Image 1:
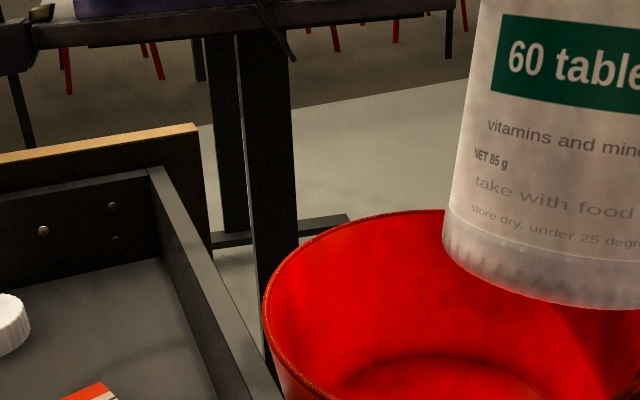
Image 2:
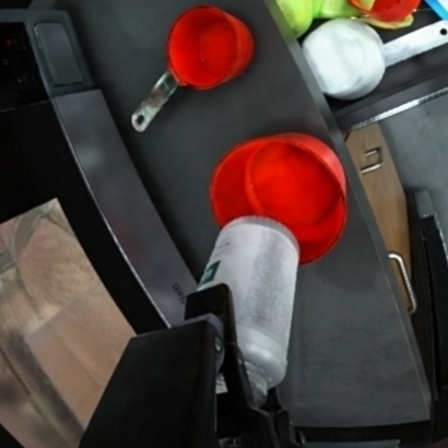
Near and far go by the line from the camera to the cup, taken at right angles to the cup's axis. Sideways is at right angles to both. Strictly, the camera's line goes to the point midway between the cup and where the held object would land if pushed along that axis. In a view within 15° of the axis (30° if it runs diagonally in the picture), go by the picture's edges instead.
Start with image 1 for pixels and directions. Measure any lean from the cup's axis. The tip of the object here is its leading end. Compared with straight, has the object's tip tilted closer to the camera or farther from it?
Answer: Closer to the camera.
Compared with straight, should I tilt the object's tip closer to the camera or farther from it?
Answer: Farther from the camera.
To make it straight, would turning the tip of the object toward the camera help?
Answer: No
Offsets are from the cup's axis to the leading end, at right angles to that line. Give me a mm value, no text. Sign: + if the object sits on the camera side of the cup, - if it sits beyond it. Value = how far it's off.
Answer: 2.0
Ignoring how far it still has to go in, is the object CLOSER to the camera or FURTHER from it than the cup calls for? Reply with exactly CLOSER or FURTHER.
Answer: CLOSER
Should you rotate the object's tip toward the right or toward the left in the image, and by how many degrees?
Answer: Toward the right, 6°
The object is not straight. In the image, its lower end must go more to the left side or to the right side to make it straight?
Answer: right
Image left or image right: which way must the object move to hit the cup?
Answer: Image left
